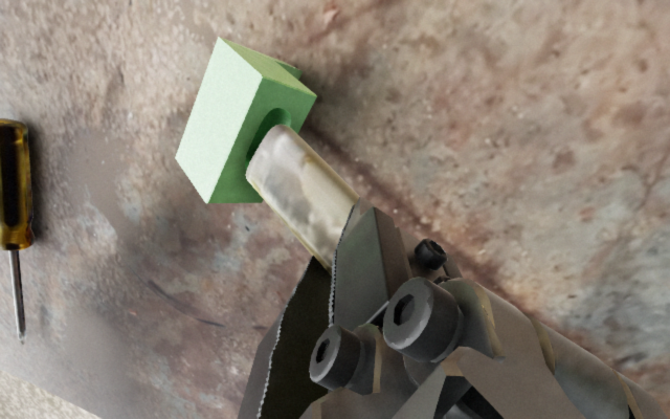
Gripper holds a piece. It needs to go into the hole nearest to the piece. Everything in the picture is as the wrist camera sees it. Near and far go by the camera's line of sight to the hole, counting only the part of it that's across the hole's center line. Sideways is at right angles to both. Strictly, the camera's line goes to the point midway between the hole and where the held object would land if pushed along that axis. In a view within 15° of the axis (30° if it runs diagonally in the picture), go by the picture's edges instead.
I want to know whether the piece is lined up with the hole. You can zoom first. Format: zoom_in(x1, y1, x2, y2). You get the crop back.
zoom_in(180, 60, 400, 280)
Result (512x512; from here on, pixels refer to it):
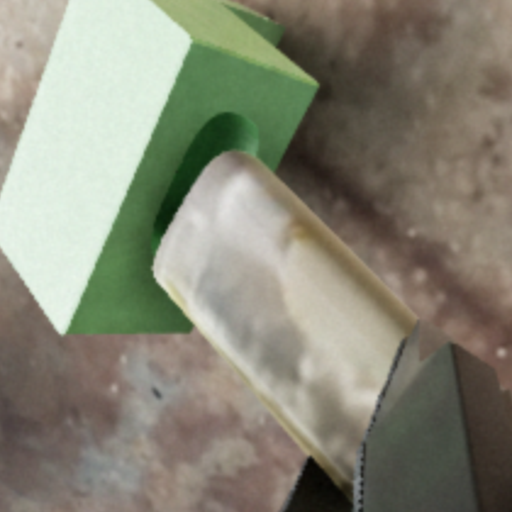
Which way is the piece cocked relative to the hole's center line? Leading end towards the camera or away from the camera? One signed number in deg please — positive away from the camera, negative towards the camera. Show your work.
If it were straight, the piece would be seen about 47° from end-on
It's seen about 55° from end-on
Its tail end leans 55 - 47 = 8° away from the camera, so its leading end points towards the camera
=> -8
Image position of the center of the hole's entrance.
x=205, y=192
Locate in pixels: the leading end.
x=199, y=215
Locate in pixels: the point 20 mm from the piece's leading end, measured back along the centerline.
x=284, y=304
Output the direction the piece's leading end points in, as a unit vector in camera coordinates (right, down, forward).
[-0.65, -0.67, 0.35]
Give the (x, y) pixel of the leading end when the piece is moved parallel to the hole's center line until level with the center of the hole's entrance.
x=191, y=206
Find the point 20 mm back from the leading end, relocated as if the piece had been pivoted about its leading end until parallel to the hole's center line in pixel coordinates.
x=276, y=299
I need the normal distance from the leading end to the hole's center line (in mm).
2.9
